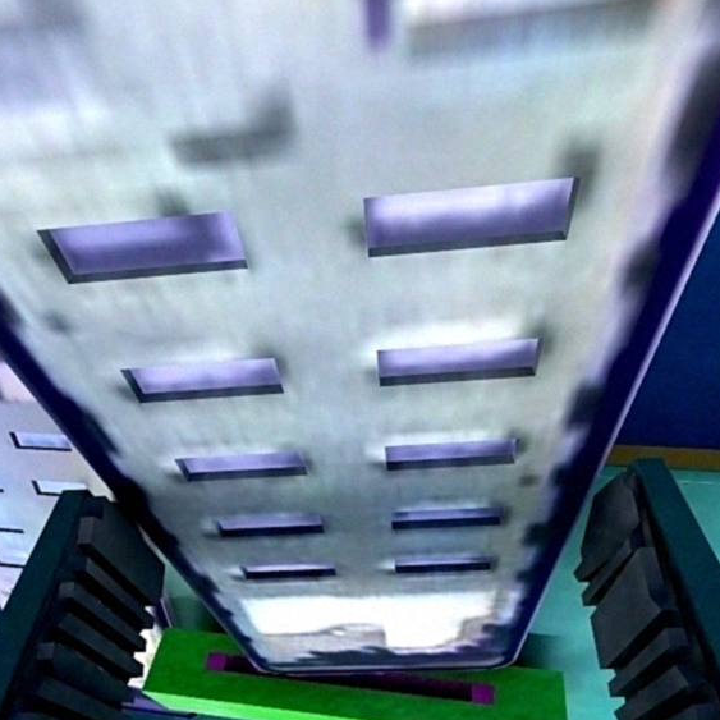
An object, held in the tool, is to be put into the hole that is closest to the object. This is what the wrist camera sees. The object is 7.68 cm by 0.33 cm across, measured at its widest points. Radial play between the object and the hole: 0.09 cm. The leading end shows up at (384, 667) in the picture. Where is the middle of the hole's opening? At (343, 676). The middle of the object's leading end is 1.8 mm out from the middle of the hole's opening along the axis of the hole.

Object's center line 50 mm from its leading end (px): (371, 598)
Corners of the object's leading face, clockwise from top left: (278, 664), (493, 659), (495, 670), (277, 675)
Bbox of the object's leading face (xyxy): [277, 659, 495, 675]
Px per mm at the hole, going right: 3.2
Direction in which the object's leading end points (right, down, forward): [0.09, 0.60, 0.79]
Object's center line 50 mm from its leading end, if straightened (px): (371, 599)
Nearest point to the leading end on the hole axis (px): (343, 675)
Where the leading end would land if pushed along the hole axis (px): (384, 669)
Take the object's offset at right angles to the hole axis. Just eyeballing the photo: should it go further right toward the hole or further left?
It should go further left.
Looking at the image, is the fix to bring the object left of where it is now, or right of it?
The fix is to bring it left.
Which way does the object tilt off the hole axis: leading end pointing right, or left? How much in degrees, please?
0°
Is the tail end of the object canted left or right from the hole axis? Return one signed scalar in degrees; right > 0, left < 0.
0
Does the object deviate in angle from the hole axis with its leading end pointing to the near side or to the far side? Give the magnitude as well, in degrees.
0°
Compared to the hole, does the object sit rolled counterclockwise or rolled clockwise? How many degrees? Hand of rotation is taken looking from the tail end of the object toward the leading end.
Counterclockwise, 8°
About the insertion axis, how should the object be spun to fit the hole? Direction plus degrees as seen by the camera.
CW 8°
